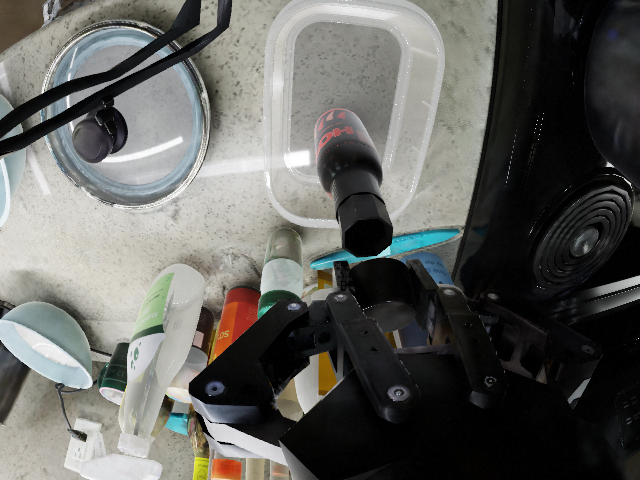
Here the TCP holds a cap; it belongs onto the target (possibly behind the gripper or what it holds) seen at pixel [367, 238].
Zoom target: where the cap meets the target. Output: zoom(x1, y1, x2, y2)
zoom(330, 200, 480, 350)
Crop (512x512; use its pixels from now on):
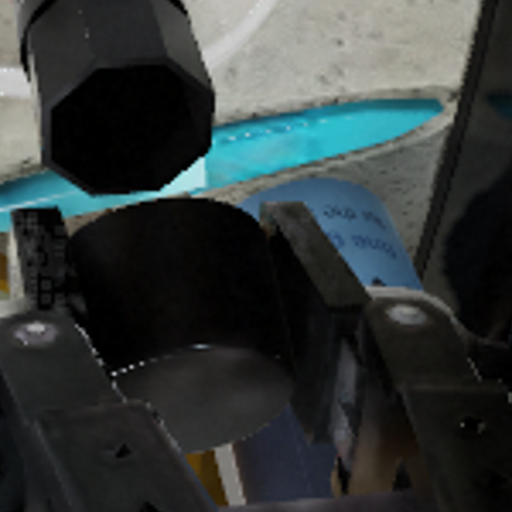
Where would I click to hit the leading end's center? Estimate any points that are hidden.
x=158, y=265
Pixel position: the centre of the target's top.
x=128, y=130
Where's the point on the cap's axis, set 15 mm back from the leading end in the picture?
x=172, y=347
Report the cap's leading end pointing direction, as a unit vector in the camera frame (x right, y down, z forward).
[-0.03, -0.73, 0.68]
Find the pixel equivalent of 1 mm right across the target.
6.5
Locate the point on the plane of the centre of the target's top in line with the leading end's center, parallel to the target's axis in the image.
x=143, y=200
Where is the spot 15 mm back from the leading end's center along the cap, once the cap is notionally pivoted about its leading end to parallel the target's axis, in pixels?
x=175, y=339
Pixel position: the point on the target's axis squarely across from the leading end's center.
x=144, y=193
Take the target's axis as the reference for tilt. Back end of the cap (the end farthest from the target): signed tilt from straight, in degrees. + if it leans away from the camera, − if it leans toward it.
7°
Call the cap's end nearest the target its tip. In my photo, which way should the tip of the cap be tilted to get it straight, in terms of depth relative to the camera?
Away from the camera
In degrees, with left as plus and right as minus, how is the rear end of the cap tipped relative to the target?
+3°
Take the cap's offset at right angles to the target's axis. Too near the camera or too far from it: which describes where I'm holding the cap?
Too far from it.
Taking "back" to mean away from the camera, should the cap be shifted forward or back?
forward
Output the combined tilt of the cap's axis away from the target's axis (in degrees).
8
